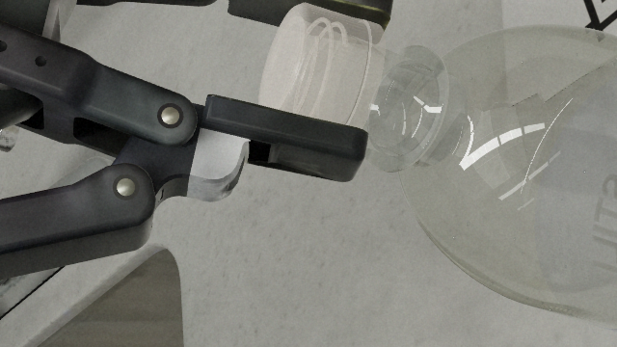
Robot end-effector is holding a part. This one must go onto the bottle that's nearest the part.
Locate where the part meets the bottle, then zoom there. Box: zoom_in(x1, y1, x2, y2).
zoom_in(210, 0, 470, 260)
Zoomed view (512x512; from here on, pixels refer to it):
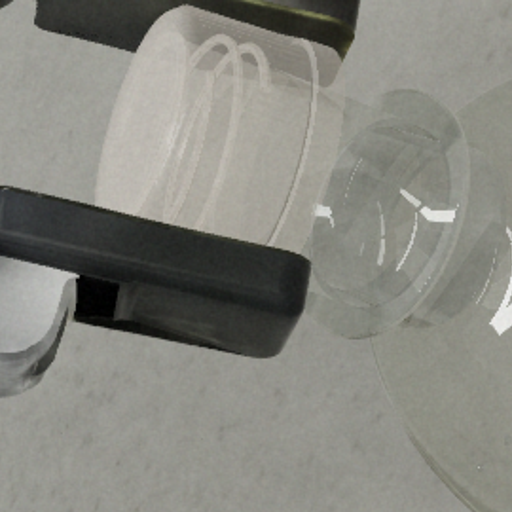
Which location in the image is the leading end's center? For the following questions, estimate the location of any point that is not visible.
(290, 171)
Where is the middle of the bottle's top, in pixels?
(364, 208)
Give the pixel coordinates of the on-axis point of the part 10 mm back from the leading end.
(212, 148)
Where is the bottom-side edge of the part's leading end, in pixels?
(251, 295)
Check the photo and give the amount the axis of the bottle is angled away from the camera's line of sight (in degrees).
54
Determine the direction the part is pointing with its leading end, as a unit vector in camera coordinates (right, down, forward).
[0.92, 0.26, 0.28]
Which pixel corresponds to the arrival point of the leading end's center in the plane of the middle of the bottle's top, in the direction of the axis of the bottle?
(361, 198)
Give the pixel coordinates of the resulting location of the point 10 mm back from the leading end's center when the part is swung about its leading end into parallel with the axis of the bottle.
(224, 147)
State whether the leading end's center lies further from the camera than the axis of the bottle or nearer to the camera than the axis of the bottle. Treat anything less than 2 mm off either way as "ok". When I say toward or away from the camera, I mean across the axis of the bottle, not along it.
ok
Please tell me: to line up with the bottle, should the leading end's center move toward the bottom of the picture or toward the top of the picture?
Down
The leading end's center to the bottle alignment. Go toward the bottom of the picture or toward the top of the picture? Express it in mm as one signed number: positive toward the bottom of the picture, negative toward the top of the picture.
+1.0
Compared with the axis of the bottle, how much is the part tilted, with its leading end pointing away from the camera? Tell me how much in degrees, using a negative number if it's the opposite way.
-17
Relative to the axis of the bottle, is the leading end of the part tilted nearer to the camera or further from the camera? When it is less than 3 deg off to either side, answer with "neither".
Nearer
